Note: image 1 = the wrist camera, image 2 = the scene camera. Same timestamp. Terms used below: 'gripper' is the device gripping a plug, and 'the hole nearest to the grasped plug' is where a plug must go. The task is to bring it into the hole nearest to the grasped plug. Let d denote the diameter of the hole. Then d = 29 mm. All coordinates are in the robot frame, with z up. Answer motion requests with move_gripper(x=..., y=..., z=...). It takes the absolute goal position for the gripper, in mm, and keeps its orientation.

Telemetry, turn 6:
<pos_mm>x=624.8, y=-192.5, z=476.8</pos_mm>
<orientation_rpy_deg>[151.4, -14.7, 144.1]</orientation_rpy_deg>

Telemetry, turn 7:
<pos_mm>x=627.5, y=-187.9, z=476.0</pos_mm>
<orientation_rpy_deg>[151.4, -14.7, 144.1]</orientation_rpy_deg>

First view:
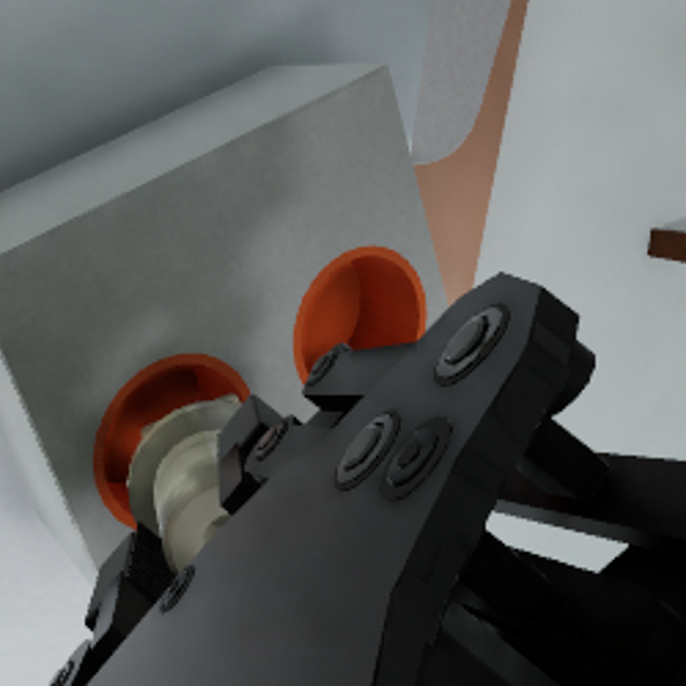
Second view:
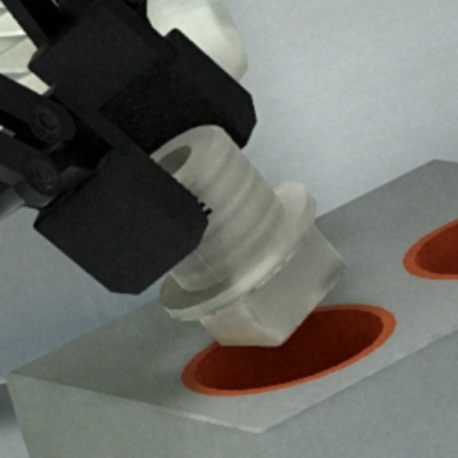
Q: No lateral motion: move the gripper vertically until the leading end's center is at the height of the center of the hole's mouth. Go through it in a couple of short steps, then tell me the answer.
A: Now at x=627.5, y=-187.9, z=476.0
Move by x=0.0, y=0.0, z=-6.0
x: 627.5 + 0.0 = 627.5
y: -187.9 + 0.0 = -187.9
z: 476.0 - 6.0 = 470.0
So: move_gripper(x=627.5, y=-187.9, z=470.0)
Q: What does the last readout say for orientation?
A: [151.4, -14.7, 144.1]
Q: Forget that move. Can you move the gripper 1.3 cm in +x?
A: move_gripper(x=640.5, y=-187.9, z=476.0)
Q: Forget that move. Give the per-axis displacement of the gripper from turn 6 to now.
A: x=2.7, y=4.6, z=-0.8
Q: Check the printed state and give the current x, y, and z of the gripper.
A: x=627.5, y=-187.9, z=476.0
